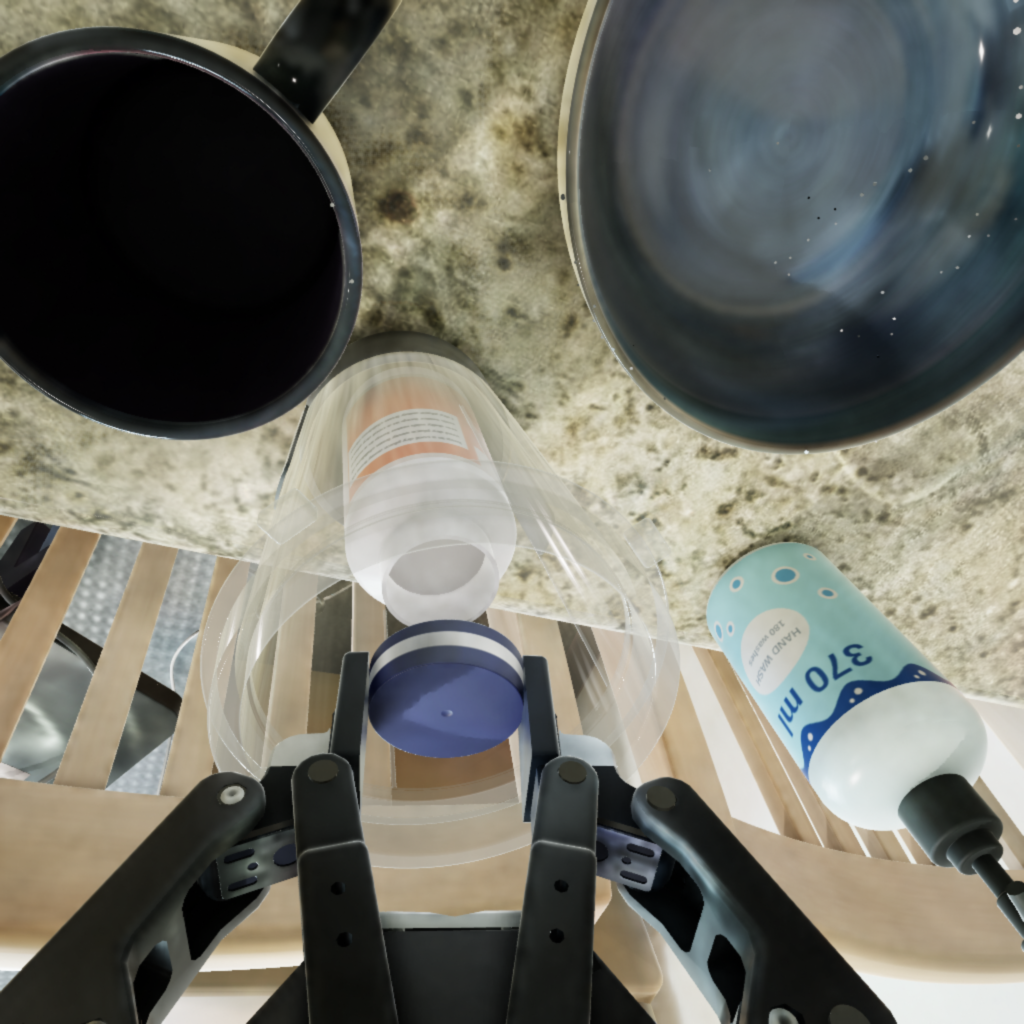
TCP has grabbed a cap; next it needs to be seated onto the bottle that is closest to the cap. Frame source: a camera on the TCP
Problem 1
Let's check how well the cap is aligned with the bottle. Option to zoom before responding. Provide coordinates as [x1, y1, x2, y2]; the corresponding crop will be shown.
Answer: [330, 480, 610, 760]
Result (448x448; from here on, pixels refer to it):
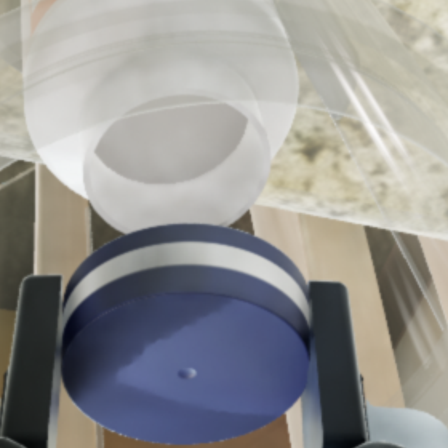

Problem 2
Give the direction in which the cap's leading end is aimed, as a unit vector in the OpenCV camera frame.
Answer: [-0.06, -0.62, 0.78]

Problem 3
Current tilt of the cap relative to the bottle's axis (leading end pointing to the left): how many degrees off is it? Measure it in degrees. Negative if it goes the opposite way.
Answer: -9

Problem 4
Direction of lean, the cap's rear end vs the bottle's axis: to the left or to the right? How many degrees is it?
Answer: Left, 9°

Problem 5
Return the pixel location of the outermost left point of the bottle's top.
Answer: (83, 187)

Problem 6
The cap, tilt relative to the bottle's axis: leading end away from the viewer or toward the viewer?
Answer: Toward

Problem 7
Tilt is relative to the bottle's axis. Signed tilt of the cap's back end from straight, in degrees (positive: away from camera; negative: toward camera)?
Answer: +7°

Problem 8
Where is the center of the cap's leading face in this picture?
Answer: (187, 305)

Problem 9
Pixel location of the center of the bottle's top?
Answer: (178, 168)

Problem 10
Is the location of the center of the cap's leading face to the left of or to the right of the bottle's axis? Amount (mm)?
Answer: Left, 2.9 mm

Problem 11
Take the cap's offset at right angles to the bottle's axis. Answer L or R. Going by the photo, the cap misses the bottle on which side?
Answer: L

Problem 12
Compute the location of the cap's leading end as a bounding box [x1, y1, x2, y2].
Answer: [63, 221, 309, 379]

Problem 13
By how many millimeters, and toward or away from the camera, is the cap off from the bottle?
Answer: 16.7 mm away from the camera.

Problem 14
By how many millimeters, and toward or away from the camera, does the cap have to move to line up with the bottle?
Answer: 16.7 mm toward the camera.

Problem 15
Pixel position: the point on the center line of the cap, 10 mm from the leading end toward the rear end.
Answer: (187, 355)

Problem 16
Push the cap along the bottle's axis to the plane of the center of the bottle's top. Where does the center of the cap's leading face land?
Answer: (176, 247)

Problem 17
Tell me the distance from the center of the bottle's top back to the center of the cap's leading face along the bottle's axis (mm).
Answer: 14.9 mm
